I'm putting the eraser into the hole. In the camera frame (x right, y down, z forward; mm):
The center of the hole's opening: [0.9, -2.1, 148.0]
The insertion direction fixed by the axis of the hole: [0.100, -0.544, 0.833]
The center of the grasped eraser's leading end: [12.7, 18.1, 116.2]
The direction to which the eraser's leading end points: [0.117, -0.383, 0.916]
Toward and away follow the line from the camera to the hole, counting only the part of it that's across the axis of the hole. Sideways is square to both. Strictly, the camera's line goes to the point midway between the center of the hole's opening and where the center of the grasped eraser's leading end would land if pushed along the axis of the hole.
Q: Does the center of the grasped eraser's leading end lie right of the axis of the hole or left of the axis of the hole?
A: Right

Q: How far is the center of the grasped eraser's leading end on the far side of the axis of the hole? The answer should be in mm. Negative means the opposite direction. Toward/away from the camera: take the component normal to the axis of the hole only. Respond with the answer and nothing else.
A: -1

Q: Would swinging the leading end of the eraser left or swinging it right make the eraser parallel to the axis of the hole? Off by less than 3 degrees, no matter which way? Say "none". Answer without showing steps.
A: none

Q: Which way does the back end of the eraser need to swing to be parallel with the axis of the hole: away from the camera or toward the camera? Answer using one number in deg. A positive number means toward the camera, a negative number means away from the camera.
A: -10
